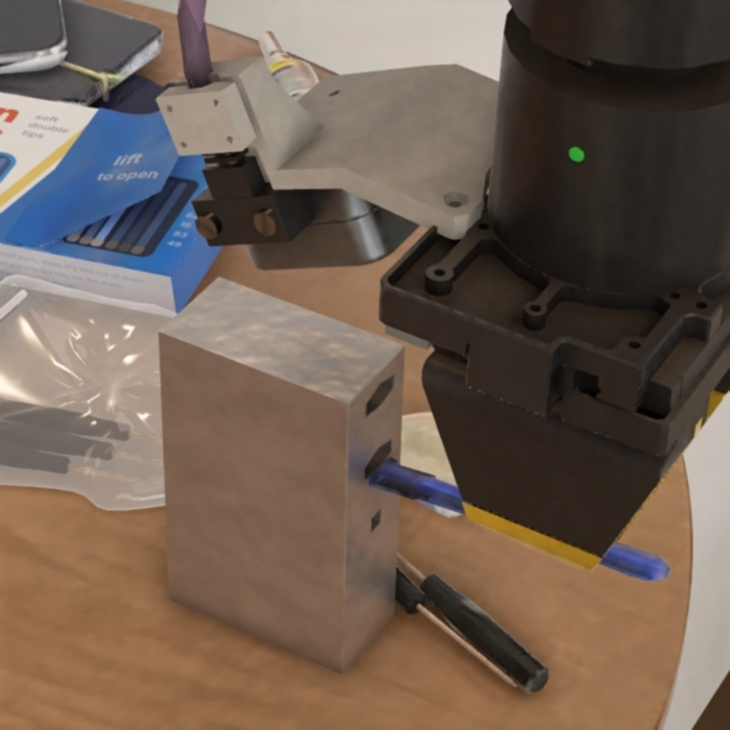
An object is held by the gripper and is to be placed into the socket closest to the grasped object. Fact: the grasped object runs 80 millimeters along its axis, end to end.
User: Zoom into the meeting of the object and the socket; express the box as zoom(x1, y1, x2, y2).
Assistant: zoom(340, 380, 490, 530)
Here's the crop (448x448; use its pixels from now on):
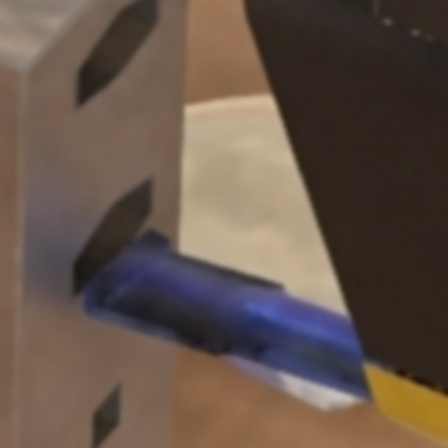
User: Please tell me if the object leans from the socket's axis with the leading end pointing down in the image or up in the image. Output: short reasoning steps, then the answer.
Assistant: Leading end at (114, 270)
20 mm back along its center line: (321, 341)
If it were straight, that would be at (321, 352)
The difference has a component of 9.8 px up in the image
At about 11.96 px/mm, that's 9.8 / 11.96 = 0.8 mm
Its back end leans asin(0.8 / 20) = 2° that way, so its leading end points down in the image
Final answer: Down
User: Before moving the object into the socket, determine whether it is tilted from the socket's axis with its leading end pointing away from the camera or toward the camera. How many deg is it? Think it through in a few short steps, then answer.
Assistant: If it were straight, the object would be seen about 68° from end-on
It's seen about 66° from end-on
Its back end leans 68 - 66 = 2° toward the camera, so its leading end points away from the camera
Final answer: 2° away
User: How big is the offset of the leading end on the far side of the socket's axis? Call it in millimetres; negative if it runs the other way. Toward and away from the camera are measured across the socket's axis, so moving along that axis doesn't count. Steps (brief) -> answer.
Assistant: Leading end at (114, 270), socket at (112, 235)
Gap along the axis ≈ 0.8 mm
Pushed straight in, it lands at (106, 267)
Its miss has a component of 6.4 px away from the camera
Scale that way ≈ 4.36 px/mm
Offset = 6.4 / 4.36 = 1.5 mm
Final answer: +1.5
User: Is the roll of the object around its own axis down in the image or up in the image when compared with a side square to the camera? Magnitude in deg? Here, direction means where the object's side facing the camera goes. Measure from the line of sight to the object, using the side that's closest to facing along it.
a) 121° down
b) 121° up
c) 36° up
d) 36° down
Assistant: d
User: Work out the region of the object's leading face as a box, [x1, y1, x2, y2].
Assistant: [80, 226, 148, 315]
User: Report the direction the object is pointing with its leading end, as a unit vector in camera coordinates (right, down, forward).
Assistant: [-0.86, -0.28, 0.42]
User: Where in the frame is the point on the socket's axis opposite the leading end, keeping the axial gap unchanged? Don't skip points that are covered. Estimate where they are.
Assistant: (120, 238)
